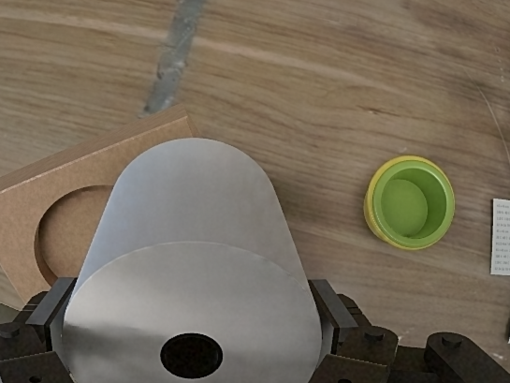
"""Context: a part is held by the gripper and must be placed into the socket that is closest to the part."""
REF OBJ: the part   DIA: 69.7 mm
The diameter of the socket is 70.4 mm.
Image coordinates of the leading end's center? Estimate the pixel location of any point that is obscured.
(193, 220)

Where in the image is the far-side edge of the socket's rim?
(111, 310)

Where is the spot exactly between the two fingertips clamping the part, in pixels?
(192, 307)

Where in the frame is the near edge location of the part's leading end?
(193, 137)

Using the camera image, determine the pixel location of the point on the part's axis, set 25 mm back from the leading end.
(193, 251)

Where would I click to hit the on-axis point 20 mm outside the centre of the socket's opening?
(103, 275)

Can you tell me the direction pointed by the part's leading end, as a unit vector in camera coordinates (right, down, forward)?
[0.02, -0.41, 0.91]

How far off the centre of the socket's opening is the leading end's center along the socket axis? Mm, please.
28 mm

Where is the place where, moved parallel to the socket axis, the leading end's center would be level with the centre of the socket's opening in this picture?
(186, 192)

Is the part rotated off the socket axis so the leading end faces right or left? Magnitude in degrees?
7 deg right

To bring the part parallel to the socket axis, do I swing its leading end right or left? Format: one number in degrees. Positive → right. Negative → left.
-7

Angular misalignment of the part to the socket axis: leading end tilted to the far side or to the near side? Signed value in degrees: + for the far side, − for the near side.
0

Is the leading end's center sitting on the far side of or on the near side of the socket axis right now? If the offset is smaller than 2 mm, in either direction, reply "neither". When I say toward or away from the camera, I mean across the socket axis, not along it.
near side

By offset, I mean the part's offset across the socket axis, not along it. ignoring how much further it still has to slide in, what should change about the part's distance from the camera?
make it farther
